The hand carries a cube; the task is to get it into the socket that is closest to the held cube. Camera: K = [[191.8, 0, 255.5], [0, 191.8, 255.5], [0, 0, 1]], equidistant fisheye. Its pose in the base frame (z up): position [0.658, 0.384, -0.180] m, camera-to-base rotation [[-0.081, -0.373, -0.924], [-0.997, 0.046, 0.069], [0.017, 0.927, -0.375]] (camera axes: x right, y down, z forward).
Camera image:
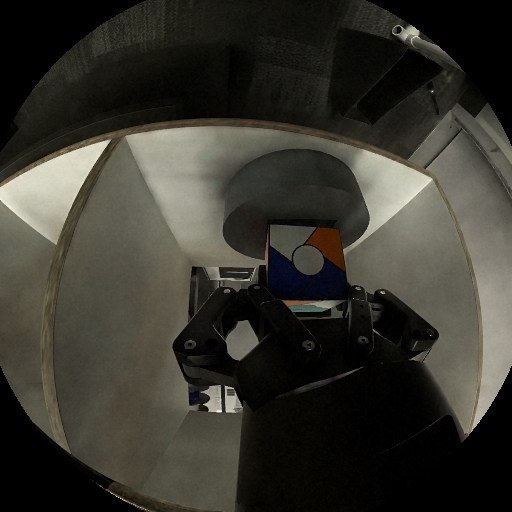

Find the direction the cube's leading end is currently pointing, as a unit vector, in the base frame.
[-0.04, -0.06, -1.00]
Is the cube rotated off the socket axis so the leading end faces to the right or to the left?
Right
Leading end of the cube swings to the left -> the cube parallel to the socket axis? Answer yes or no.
Yes
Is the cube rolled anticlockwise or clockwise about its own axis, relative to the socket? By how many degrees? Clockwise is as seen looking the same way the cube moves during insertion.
2° clockwise
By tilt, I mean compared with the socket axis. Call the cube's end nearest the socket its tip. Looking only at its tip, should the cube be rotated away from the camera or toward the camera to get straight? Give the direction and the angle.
Toward the camera, 3°
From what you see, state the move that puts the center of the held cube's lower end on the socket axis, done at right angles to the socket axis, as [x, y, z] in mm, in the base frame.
[-3.3, -0.6, 0.0]
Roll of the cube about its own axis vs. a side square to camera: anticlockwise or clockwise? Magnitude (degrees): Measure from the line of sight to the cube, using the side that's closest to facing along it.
13° clockwise
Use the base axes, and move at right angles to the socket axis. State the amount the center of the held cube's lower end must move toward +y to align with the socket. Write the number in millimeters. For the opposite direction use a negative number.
-0.6
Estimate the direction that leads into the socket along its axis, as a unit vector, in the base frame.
[0.00, 0.00, -1.00]
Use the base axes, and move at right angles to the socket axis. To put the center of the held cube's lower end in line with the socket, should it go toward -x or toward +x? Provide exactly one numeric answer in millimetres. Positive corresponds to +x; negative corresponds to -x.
-3.3
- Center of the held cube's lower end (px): [298, 243]
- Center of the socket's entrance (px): [297, 236]
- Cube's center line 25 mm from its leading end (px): [299, 269]
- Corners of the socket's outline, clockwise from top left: [266, 219], [337, 219], [319, 248], [265, 249]
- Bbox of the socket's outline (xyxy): [265, 219, 337, 249]
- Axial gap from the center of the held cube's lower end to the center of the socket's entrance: 8.4 mm
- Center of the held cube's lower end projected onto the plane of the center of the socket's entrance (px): [297, 234]
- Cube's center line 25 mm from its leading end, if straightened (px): [301, 269]
